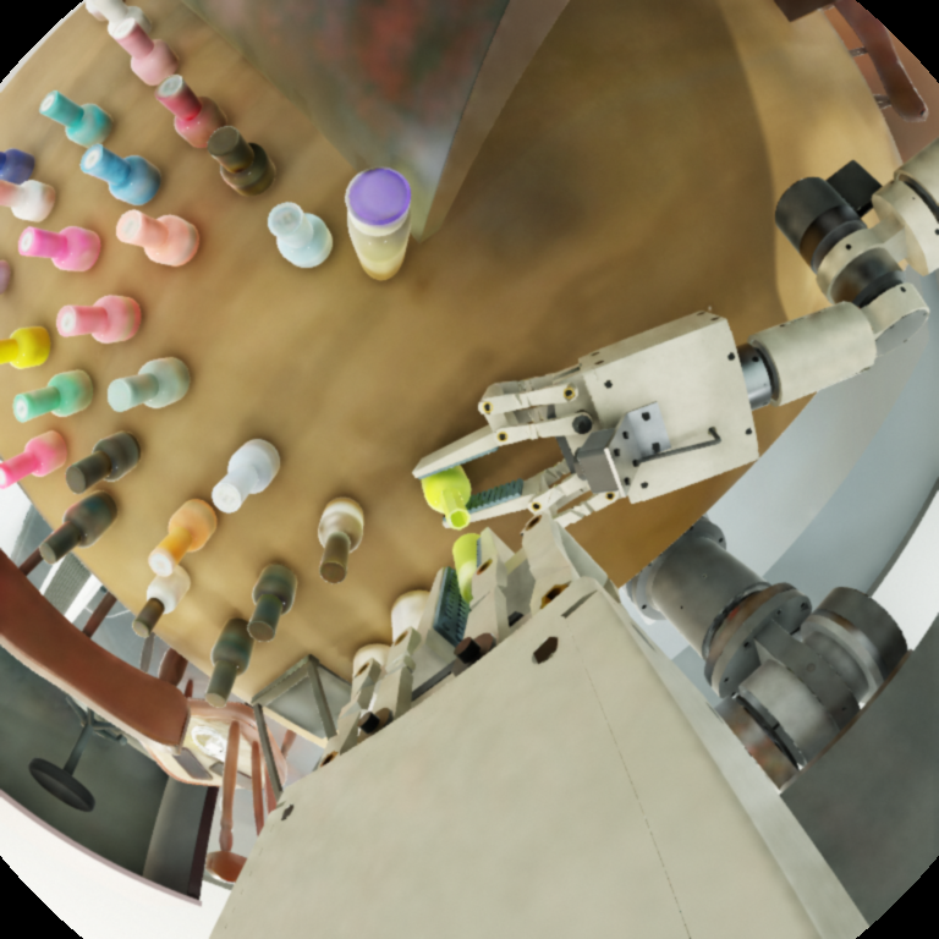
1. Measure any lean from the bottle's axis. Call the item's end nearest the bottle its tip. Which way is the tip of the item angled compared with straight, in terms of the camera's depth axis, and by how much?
Away from the camera, 5°
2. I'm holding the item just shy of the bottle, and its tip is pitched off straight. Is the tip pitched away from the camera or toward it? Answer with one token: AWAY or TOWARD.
AWAY
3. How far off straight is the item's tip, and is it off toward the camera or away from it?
5°, away from the camera
